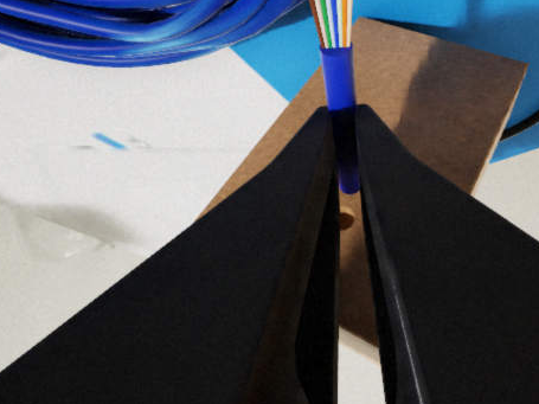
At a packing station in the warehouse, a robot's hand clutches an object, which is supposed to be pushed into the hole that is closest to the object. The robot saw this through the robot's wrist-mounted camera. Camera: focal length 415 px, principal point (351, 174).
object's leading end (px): (350, 184)
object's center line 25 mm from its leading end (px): (343, 115)
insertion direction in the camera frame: [0.07, 0.55, 0.83]
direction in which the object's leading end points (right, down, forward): [0.06, 0.61, 0.79]
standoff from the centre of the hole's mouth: 14 mm
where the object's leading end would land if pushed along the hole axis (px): (354, 211)
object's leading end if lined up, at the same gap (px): (335, 192)

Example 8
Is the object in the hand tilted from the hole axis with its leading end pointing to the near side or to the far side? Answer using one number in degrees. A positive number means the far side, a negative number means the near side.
-4.2

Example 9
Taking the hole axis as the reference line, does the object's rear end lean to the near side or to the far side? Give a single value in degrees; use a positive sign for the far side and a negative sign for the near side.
4.2

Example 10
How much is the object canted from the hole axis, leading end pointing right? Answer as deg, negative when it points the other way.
-1.3

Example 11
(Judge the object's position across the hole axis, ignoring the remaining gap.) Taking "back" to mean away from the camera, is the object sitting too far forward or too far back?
too far back

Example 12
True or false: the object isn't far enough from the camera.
False
